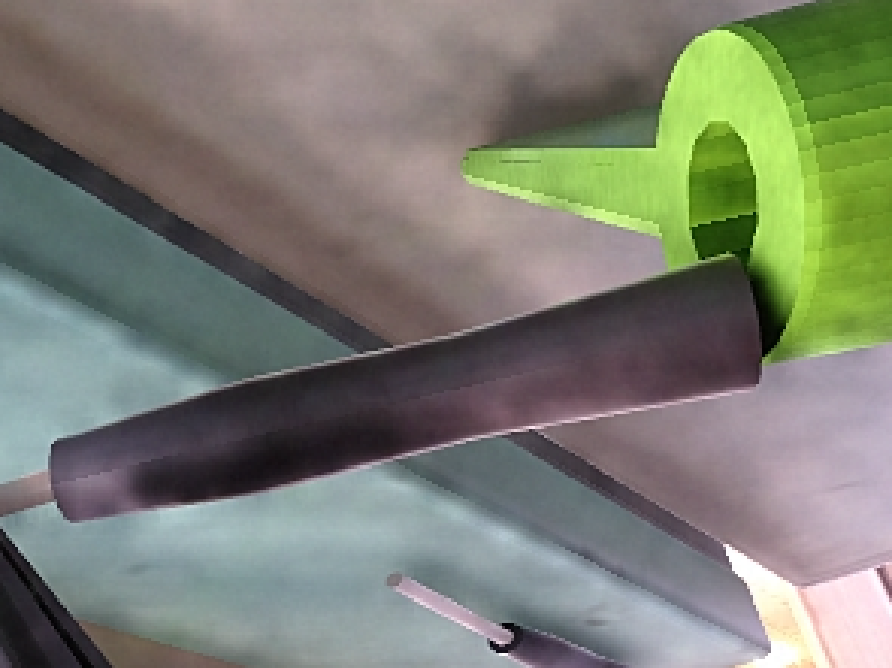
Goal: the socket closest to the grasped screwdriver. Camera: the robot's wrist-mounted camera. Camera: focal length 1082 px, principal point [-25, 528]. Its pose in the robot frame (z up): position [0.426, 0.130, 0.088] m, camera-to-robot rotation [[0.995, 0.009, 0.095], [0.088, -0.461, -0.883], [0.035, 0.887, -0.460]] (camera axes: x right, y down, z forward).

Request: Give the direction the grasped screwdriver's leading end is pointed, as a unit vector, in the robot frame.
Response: [0.84, 0.53, 0.08]
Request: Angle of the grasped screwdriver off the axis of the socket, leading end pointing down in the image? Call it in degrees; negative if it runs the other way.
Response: -1
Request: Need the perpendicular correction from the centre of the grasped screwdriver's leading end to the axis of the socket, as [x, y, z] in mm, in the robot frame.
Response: [-0.6, 1.5, -6.7]
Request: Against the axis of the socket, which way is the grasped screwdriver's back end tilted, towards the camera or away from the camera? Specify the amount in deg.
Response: 10° away
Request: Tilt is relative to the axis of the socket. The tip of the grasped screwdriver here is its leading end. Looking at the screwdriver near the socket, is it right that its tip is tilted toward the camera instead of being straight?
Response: Yes
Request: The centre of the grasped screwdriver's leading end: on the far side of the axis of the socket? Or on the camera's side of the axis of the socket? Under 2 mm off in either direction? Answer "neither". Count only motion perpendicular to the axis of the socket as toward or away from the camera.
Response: camera's side
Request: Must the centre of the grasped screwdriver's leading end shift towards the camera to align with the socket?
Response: no
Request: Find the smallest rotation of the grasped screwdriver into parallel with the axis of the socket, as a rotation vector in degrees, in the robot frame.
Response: [-2, 4, -9]
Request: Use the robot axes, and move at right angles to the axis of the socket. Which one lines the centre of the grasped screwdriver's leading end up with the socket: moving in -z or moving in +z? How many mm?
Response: 6.7 mm -z
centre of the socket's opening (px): [720, 203]
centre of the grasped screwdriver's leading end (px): [740, 321]
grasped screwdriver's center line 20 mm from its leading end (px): [352, 400]
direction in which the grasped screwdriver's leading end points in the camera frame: [0.89, -0.16, -0.43]
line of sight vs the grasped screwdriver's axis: 79°
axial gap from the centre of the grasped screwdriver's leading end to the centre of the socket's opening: 0.7 mm
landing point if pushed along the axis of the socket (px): [756, 318]
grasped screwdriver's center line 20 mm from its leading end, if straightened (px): [351, 396]
